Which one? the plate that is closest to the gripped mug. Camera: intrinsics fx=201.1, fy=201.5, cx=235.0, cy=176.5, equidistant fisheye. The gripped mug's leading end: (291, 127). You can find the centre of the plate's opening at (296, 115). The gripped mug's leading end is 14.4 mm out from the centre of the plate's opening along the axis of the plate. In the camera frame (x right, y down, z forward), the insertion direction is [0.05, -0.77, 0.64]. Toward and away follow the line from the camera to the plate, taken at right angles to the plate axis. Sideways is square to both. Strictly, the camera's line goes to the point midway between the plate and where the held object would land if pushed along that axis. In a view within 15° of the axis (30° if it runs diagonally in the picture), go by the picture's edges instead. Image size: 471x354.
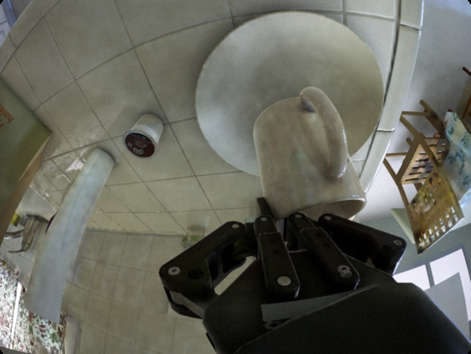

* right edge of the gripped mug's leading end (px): (327, 116)
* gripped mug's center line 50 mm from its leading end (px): (304, 167)
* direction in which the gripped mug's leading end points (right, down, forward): [-0.08, -0.86, 0.50]
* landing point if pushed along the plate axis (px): (289, 119)
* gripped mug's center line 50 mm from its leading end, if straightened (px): (300, 161)
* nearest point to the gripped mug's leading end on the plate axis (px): (298, 122)
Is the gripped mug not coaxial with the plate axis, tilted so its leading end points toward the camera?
yes
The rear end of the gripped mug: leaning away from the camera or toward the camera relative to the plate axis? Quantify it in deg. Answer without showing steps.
away, 12°
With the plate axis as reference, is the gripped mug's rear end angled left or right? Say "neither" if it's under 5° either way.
neither
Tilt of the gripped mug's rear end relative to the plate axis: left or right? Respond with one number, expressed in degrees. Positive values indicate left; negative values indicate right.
-3
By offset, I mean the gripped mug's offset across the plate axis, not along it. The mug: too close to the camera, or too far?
Too far
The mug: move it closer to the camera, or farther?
Closer
